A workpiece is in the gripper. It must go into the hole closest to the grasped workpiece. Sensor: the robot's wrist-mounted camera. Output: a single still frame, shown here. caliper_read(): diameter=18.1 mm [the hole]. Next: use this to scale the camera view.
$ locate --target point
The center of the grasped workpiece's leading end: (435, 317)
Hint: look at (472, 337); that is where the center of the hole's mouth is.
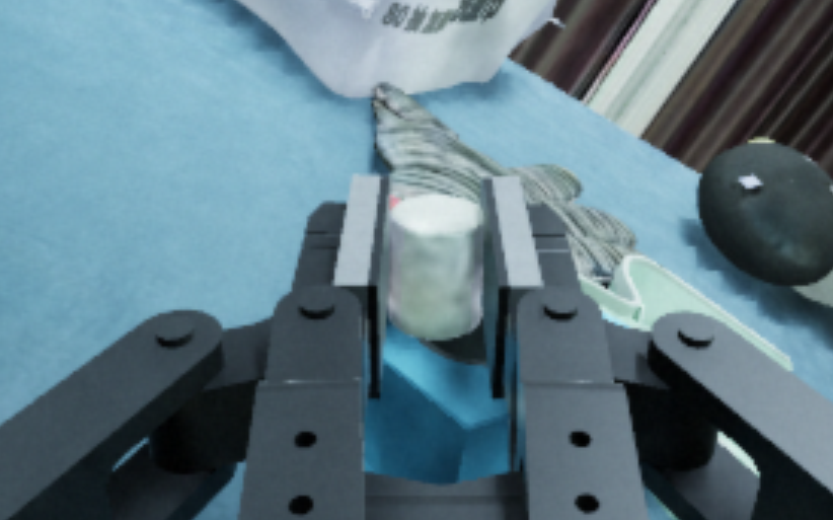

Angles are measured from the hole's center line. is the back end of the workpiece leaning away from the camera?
no

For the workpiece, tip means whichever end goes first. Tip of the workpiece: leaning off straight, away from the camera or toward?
Away

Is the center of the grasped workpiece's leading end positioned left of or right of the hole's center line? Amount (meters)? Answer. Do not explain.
Left, 0.0075 m

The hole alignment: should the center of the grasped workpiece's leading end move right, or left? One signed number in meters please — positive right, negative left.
0.0075

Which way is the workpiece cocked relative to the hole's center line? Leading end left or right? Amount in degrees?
Right, 8°

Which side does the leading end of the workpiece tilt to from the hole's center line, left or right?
Right
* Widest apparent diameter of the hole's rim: 96 px
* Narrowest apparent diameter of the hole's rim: 41 px
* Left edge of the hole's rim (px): (424, 328)
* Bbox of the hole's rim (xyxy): [424, 315, 519, 360]
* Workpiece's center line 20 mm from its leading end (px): (437, 219)
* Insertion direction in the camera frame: [-0.18, 0.95, 0.27]
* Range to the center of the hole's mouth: 17.6 cm
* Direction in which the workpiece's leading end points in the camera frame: [-0.04, 0.93, 0.36]
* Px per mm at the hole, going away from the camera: 2.3
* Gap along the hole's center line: 0.0028 m
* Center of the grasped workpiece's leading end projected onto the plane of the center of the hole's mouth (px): (432, 331)
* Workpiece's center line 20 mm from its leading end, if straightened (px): (453, 217)
